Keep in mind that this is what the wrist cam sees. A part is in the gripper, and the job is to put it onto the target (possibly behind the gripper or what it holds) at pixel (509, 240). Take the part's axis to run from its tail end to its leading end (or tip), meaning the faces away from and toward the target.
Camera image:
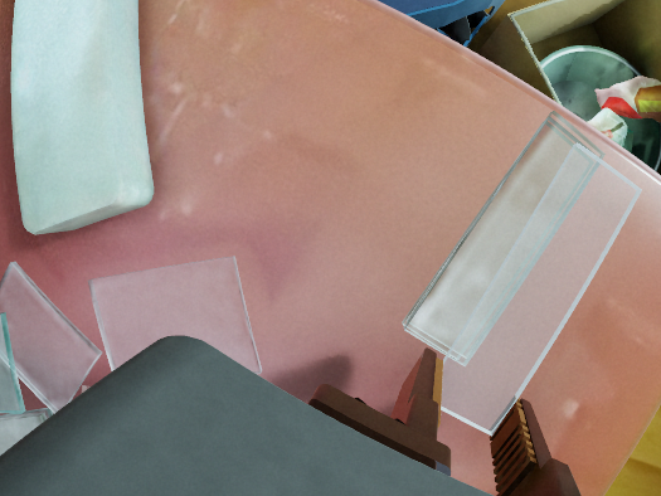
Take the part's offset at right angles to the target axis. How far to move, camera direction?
8.6 mm toward the camera.
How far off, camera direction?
8.6 mm too far from the camera.
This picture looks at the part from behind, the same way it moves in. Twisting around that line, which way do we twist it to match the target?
Clockwise.
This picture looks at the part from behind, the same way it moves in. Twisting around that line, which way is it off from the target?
Counterclockwise.
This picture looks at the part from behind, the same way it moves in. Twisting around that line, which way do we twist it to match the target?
Clockwise.
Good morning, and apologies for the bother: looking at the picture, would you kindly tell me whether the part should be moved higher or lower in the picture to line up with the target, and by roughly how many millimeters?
Higher, by 12.7 mm
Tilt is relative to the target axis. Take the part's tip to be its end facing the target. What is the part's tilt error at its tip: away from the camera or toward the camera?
The tip is off by 7° away from the camera.
